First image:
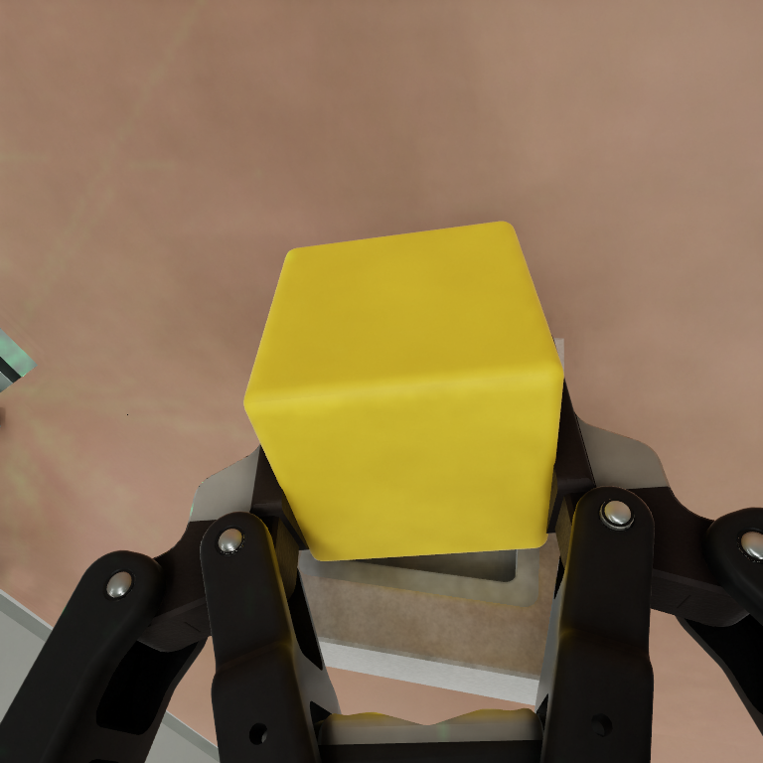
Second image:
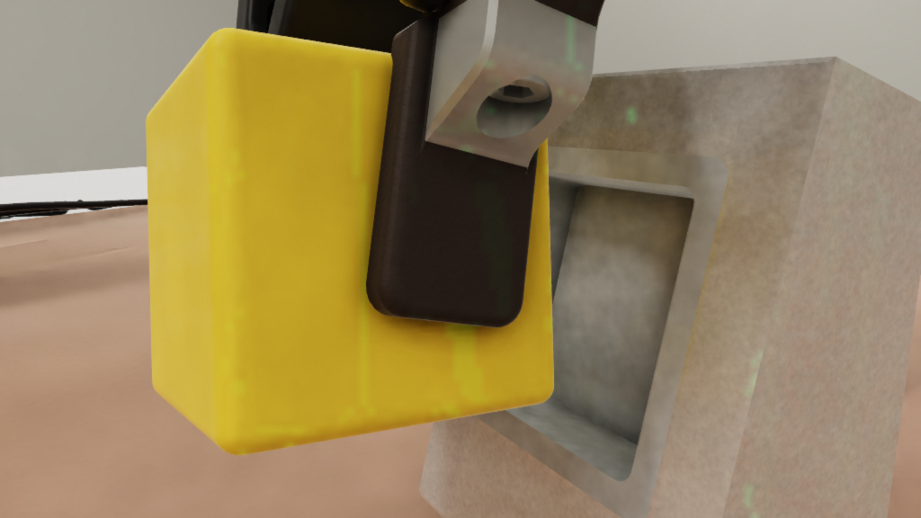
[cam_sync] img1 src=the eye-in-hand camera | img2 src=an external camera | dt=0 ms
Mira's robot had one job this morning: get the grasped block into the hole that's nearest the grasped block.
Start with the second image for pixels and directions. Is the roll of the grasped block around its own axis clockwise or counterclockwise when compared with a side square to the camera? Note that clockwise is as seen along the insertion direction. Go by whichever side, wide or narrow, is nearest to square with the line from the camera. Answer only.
Counterclockwise
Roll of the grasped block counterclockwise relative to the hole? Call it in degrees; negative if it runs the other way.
11
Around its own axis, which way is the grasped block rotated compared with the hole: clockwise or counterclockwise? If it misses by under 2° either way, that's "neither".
Counterclockwise
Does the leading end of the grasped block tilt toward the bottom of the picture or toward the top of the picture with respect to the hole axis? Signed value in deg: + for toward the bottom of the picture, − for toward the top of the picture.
-8
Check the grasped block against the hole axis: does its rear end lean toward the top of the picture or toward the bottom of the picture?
Down
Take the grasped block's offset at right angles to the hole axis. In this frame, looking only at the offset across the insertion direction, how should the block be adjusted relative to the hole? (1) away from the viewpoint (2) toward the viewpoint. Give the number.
2
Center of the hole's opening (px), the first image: [427, 480]
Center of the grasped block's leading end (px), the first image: [423, 466]
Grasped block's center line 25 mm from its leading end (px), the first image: [411, 393]
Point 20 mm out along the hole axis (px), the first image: [420, 443]
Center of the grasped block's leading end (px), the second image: [467, 244]
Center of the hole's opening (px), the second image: [562, 304]
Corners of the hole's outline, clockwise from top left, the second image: [514, 167], [697, 188], [627, 487], [467, 386]
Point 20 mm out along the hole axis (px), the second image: [481, 294]
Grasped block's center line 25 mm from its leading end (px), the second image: [339, 246]
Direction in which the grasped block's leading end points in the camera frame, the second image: [0.84, -0.02, 0.54]
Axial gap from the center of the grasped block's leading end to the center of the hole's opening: 23.7 mm
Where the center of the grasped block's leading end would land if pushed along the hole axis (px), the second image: [564, 260]
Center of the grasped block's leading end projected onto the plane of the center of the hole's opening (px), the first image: [431, 508]
